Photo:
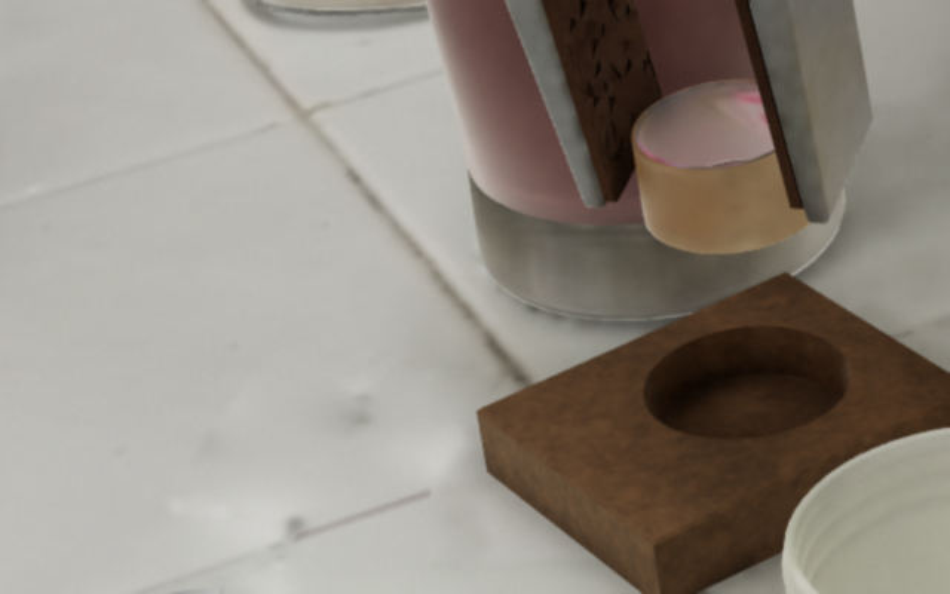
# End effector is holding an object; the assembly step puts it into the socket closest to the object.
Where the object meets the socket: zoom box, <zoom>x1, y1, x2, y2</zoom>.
<zoom>440, 84, 950, 594</zoom>
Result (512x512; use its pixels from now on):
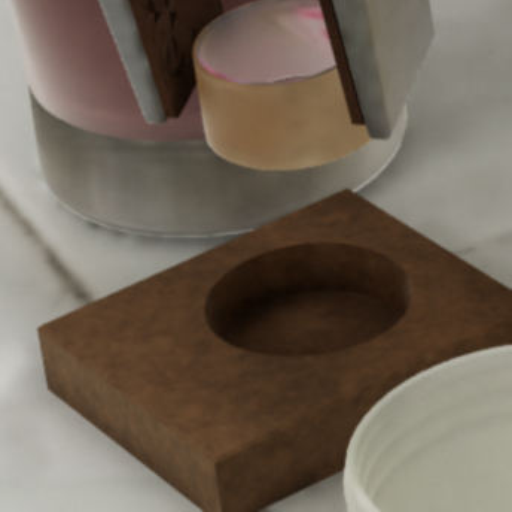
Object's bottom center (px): (297, 119)
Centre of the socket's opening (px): (309, 297)
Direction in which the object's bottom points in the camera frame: [0.18, 0.83, 0.53]
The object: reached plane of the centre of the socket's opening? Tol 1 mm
No
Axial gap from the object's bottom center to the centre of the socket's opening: 3.3 cm
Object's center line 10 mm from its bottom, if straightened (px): (290, 68)
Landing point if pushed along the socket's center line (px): (319, 285)
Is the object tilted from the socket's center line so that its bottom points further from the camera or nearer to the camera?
Further
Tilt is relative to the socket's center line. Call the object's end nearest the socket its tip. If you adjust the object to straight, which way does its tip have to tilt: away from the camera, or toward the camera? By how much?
Toward the camera, 3 degrees
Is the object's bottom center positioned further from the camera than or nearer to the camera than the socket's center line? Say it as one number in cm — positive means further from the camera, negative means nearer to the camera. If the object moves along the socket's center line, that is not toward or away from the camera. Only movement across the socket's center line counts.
+0.4
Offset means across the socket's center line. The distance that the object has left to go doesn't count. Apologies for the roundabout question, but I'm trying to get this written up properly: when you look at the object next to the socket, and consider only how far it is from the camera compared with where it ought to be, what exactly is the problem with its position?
It's too far from the camera
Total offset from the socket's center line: 0.4 cm
